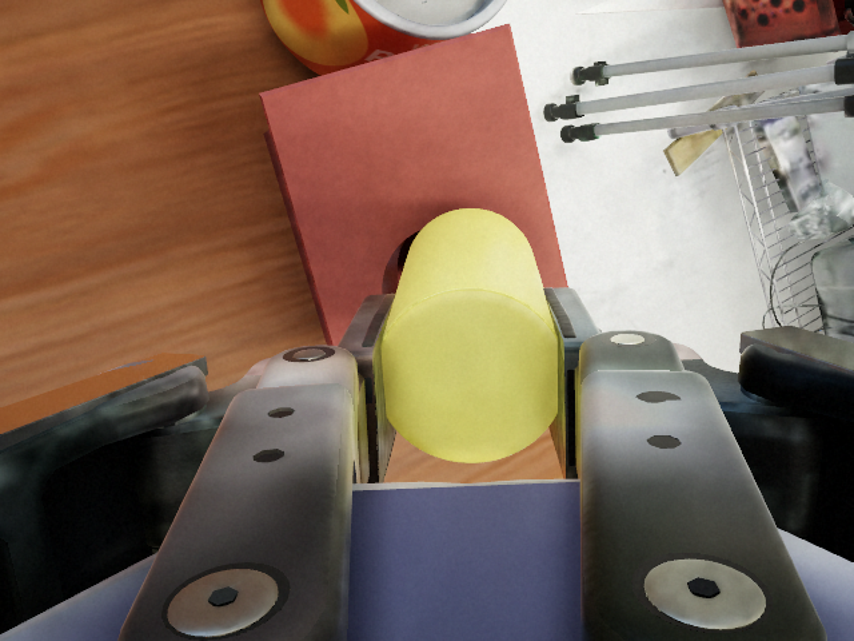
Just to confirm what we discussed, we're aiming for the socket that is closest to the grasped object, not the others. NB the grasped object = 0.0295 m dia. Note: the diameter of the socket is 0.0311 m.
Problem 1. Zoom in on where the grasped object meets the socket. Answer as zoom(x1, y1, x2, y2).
zoom(280, 90, 660, 470)
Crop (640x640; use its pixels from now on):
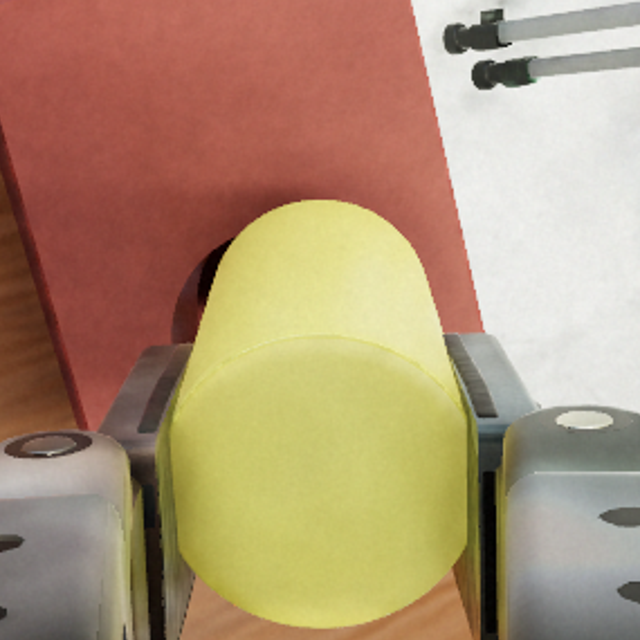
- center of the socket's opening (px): [281, 338]
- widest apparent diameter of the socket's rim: 222 px
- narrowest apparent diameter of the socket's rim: 217 px
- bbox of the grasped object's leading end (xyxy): [211, 199, 428, 408]
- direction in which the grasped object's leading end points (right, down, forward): [0.06, -0.34, 0.94]
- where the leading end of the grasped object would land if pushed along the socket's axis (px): [319, 302]
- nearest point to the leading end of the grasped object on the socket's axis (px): [280, 343]
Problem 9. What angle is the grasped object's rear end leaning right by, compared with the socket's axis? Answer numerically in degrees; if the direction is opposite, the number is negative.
0
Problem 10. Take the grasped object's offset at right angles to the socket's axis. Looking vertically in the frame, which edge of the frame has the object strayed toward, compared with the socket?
The top edge
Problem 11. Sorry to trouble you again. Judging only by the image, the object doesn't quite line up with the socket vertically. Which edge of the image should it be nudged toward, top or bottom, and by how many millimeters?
Bottom, 5.0 mm
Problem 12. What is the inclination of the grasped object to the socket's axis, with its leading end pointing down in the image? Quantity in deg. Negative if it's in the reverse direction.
-8
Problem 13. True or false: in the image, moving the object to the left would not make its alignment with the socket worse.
True
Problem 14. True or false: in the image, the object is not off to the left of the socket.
True
